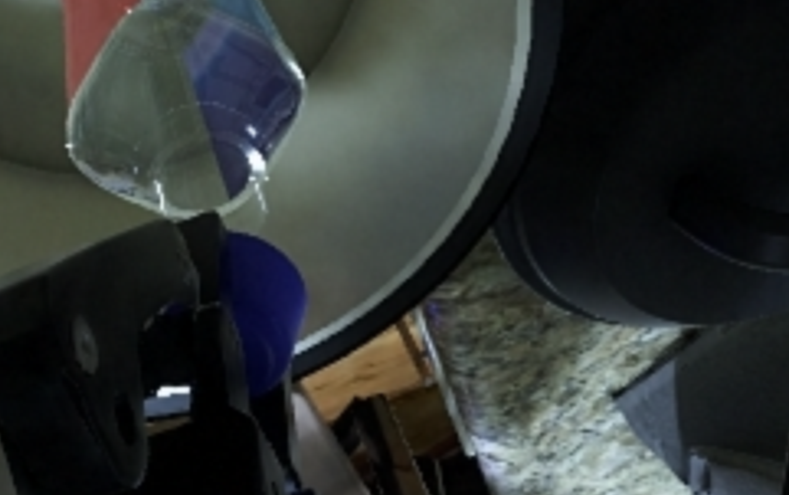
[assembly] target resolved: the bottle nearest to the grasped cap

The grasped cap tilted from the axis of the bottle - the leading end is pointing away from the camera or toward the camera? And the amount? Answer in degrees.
Away, 6 deg
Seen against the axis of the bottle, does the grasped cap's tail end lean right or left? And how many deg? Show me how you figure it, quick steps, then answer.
Leading end at x=236, y=287
10 mm back along its center line: x=225, y=318
If it were straight, that would be at x=245, y=319
The difference has a component of 19.0 px left
At about 4.75 px/mm, that's 19.0 / 4.75 = 4.0 mm
Its tail end leans asin(4.0 / 10) = 24° that way, so its leading end points right
Final answer: Left, 24 deg
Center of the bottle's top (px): x=215, y=216
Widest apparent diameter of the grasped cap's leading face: 143 px
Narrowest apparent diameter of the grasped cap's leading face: 106 px
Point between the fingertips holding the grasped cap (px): x=211, y=301
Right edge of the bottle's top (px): x=265, y=202
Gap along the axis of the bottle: 25.7 mm
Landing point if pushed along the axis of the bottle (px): x=216, y=216
